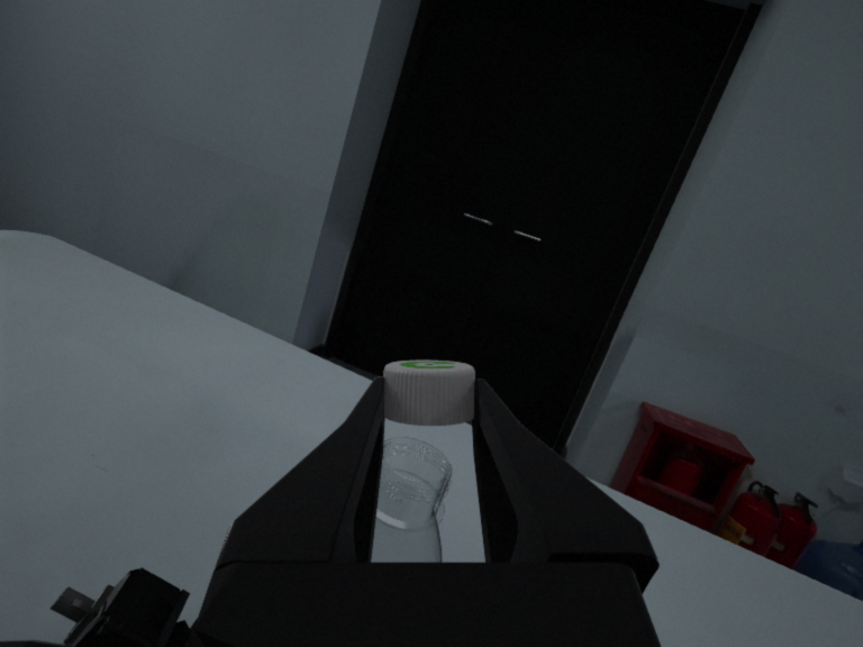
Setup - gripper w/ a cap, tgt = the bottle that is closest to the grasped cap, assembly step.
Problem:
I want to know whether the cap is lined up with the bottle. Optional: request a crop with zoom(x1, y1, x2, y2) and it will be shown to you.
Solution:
zoom(290, 320, 500, 530)
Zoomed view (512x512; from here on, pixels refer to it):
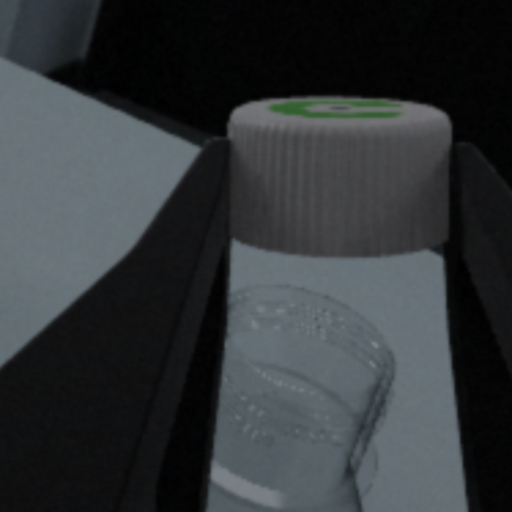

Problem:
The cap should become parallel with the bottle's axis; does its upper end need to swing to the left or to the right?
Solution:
right

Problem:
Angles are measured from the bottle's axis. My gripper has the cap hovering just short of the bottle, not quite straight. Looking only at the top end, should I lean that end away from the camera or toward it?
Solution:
Toward the camera.

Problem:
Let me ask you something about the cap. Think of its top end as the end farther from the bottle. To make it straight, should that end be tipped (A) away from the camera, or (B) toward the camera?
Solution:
B

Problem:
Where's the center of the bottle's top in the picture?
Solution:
(306, 337)

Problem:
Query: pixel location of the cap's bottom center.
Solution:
(338, 229)

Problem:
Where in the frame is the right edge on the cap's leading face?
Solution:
(450, 233)

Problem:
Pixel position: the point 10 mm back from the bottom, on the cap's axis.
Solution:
(339, 158)

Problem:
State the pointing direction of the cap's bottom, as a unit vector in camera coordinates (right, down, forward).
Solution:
[-0.02, 1.00, 0.03]

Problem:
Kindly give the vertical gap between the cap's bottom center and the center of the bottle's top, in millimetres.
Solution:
17.6

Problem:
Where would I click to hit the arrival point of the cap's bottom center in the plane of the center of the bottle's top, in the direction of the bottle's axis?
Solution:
(300, 334)
